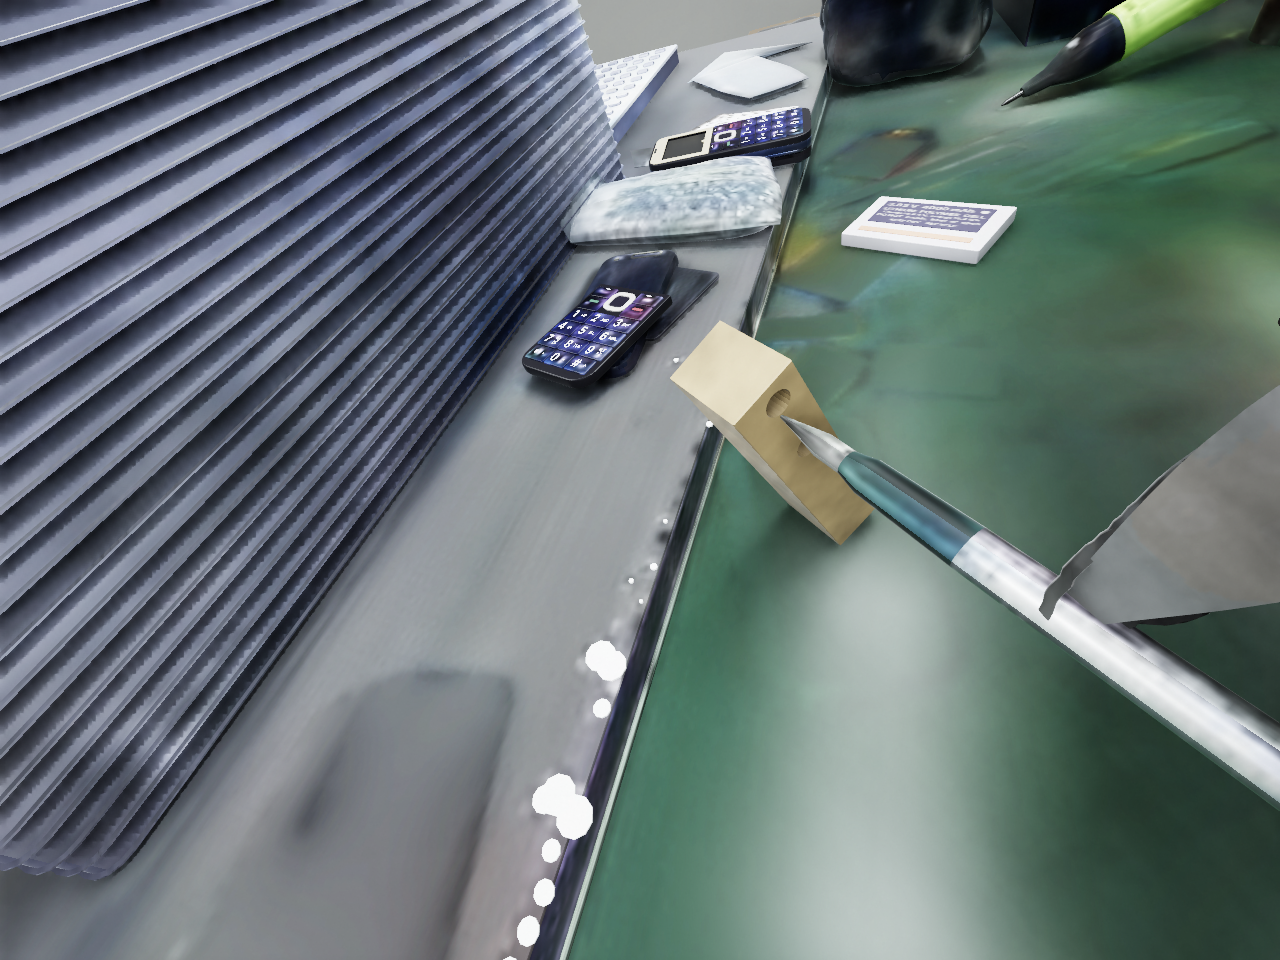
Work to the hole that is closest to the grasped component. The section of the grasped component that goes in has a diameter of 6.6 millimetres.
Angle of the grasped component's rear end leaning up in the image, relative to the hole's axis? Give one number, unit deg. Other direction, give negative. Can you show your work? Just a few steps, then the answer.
Leading end at (781, 416)
50 mm back along its center line: (949, 534)
If it were straight, that would be at (949, 527)
The difference has a component of 6.3 px down in the image
At about 4.93 px/mm, that's 6.3 / 4.93 = 1.3 mm
Its rear end leans asin(1.3 / 50) = 1° that way, so its leading end points up in the image
So: -1

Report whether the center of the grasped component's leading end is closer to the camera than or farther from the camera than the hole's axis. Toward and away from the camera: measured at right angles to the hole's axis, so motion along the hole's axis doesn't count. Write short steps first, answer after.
Leading end at (781, 416), hole at (778, 403)
Gap along the axis ≈ 1.9 mm
Pushed straight in, it lands at (776, 412)
Its miss has a component of 3.7 px farther from the camera
Scale that way ≈ 2.17 px/mm
Offset = 3.7 / 2.17 = 1.7 mm
So: Farther

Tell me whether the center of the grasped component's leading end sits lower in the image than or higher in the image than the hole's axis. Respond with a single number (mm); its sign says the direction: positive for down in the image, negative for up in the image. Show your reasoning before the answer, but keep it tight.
Leading end at (781, 416), hole at (778, 403)
Gap along the axis ≈ 1.9 mm
Pushed straight in, it lands at (776, 412)
Its miss has a component of 9.0 px down in the image
Scale that way ≈ 3.83 px/mm
Offset = 9.0 / 3.83 = 2.3 mm
So: 2.3

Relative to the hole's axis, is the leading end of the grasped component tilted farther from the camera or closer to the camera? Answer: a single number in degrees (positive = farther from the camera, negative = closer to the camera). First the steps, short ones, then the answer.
Leading end at (781, 416)
50 mm back along its center line: (949, 534)
If it were straight, that would be at (949, 527)
The difference has a component of 6.1 px farther from the camera
At about 1.47 px/mm, that's 6.1 / 1.47 = 4.1 mm
Its rear end leans asin(4.1 / 50) = 5° that way, so its leading end points closer to the camera
So: -5
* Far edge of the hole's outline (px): (786, 408)
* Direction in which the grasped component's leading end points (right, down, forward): [-0.56, -0.58, 0.60]
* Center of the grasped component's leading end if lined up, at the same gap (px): (783, 406)
